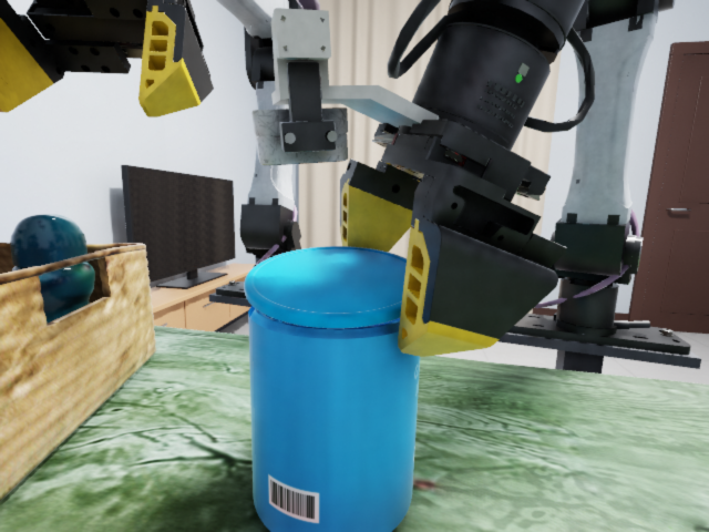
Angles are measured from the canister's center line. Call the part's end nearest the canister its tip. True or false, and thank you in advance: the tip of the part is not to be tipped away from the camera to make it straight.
True
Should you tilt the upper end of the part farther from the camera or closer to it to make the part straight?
farther
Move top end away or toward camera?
away
